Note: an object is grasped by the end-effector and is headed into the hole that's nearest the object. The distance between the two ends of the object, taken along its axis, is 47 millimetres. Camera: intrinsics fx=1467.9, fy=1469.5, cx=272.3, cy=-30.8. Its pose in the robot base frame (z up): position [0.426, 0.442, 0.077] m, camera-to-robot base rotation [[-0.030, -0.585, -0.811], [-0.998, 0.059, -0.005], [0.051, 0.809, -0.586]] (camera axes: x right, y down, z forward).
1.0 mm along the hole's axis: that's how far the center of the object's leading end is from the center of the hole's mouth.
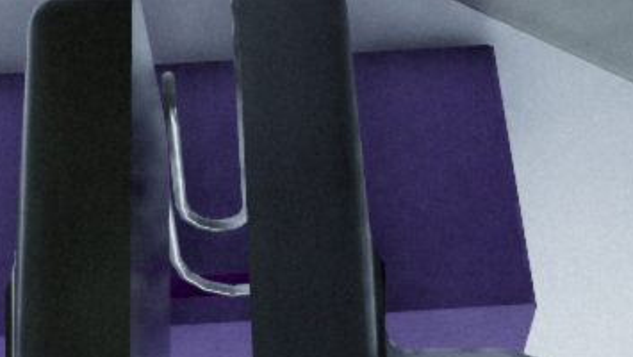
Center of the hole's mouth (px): (206, 285)
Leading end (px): (231, 294)
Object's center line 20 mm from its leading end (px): (215, 143)
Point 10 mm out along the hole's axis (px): (198, 235)
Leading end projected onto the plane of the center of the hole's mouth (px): (232, 298)
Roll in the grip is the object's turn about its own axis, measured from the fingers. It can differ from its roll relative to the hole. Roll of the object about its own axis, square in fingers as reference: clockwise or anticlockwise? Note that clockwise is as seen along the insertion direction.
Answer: Clockwise
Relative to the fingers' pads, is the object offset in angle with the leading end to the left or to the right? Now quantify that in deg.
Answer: 1 degree left
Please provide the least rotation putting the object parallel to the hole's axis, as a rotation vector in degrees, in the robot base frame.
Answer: [0, -11, 0]
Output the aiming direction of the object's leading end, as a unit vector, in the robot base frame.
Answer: [-0.98, 0.00, 0.20]
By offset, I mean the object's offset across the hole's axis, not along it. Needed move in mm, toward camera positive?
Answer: -1.6 mm
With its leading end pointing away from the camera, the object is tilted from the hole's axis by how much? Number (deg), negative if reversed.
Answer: -11
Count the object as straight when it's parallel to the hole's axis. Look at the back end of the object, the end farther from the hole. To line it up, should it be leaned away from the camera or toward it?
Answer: Toward it
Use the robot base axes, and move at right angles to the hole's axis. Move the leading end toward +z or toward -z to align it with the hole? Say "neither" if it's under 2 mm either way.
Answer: neither
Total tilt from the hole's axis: 11 degrees
